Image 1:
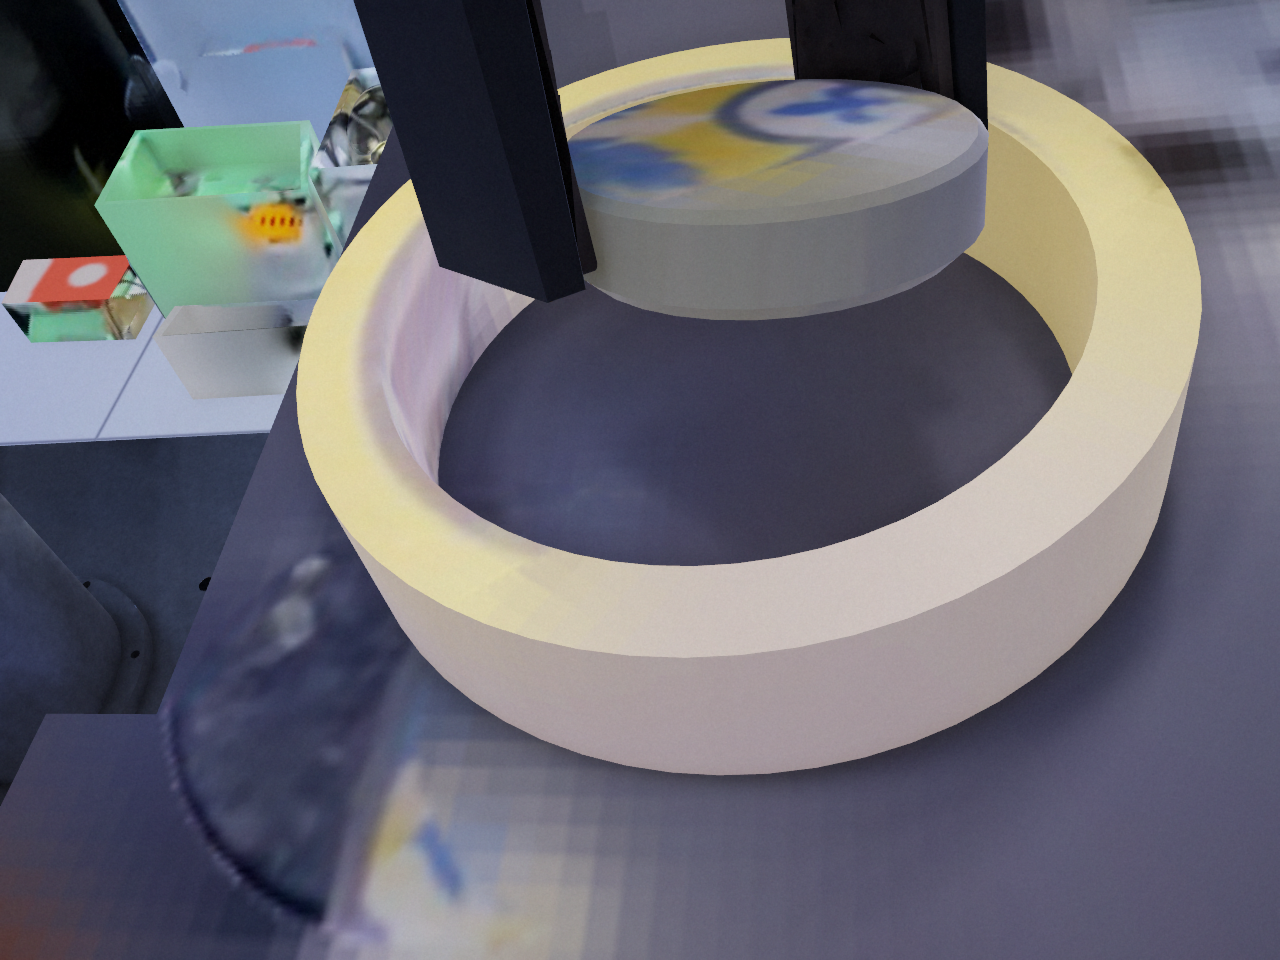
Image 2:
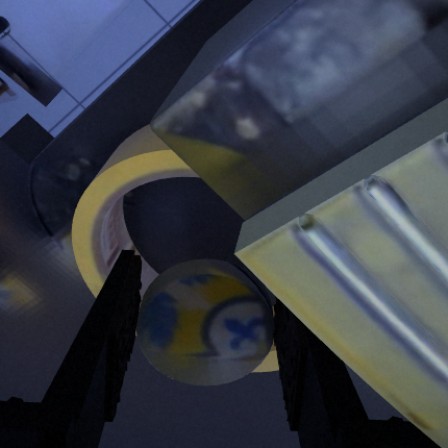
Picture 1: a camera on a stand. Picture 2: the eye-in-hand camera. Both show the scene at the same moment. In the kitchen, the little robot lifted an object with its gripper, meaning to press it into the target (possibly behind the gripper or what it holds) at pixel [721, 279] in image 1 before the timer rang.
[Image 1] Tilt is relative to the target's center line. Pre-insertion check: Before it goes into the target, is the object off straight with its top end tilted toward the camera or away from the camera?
Its top end is tilted 17.1° away from the camera.

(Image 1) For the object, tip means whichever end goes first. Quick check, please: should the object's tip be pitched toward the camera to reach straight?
No

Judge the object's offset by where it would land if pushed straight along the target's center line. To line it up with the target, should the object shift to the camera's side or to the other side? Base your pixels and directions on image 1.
the other side

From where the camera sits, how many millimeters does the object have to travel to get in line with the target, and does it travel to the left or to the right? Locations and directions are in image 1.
6 mm, to the left

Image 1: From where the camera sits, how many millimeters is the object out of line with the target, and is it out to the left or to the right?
6 mm, to the right

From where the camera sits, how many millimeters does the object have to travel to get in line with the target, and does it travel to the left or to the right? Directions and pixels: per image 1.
6 mm, to the left

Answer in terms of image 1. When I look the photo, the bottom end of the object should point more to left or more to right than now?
right

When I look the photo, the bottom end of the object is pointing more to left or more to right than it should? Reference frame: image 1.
left
